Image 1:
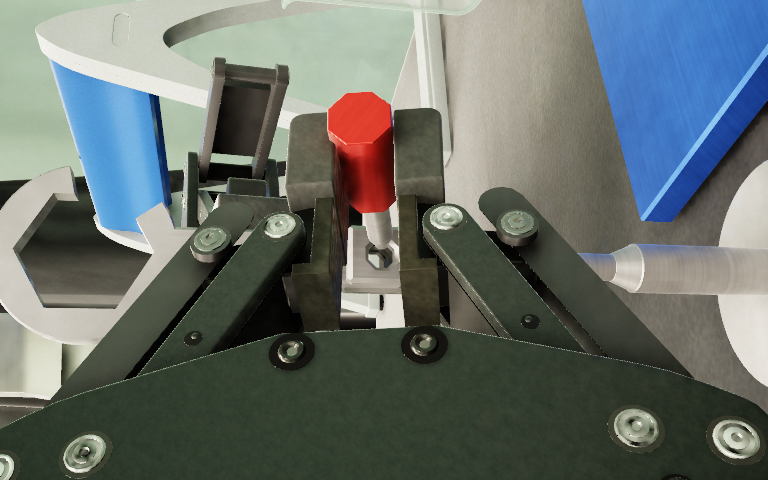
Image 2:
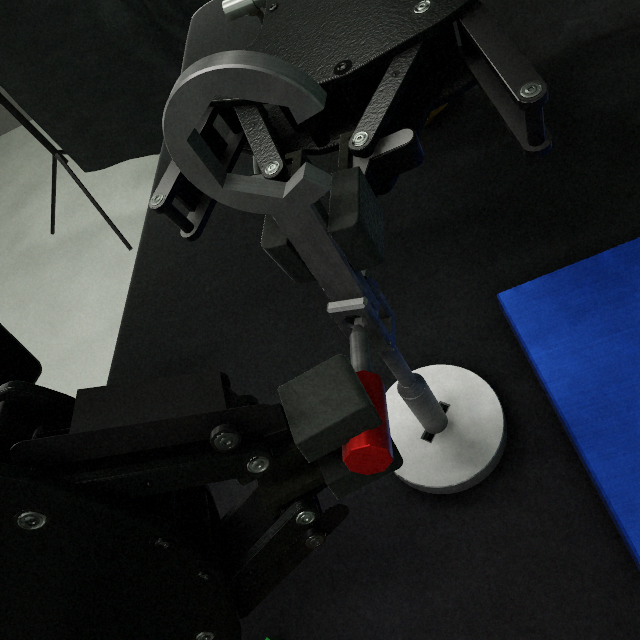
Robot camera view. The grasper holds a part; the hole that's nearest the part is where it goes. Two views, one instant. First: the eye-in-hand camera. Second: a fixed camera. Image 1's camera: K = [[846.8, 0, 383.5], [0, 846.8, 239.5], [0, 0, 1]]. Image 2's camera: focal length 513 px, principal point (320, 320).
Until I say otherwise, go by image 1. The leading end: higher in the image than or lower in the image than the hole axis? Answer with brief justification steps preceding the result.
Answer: Leading end at (382, 244), hole at (382, 253)
Gap along the axis ≈ 2.4 mm
Pushed straight in, it lands at (379, 246)
Its miss has a component of 7.0 px toward the top of the picture
Scale that way ≈ 4.78 px/mm
Offset = 7.0 / 4.78 = 1.5 mm
=> Higher
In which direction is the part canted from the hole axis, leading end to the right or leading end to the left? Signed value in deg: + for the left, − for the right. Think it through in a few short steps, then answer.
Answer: Leading end at (382, 244)
30 mm back along its center line: (367, 164)
If it were straight, that would be at (417, 202)
The difference has a component of 47.0 px to the left
At about 5.82 px/mm, that's 47.0 / 5.82 = 8.1 mm
Its back end leans asin(8.1 / 30) = 16° that way, so its leading end points to the right
=> -16
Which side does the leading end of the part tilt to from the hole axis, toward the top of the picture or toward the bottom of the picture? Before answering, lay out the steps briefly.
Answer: Leading end at (382, 244)
30 mm back along its center line: (367, 164)
If it were straight, that would be at (417, 202)
The difference has a component of 38.7 px toward the top of the picture
At about 5.66 px/mm, that's 38.7 / 5.66 = 6.8 mm
Its back end leans asin(6.8 / 30) = 13° that way, so its leading end points toward the bottom of the picture
=> Down
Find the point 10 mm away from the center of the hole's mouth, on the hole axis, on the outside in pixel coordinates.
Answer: (392, 242)
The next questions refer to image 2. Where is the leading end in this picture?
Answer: (358, 327)
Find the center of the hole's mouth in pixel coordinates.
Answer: (354, 321)
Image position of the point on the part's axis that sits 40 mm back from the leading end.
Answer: (367, 446)
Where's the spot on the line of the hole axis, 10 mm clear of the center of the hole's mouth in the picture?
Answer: (351, 353)
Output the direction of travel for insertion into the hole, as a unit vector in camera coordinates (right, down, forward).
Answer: [0.12, -0.85, 0.51]
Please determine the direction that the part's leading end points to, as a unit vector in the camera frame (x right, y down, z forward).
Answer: [0.01, -0.64, 0.77]
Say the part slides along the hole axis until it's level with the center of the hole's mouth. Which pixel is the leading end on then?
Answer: (358, 320)
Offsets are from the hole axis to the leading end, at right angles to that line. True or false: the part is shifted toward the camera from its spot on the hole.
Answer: True
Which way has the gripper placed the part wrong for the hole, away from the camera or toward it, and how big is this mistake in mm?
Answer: Toward the camera, 1.0 mm.
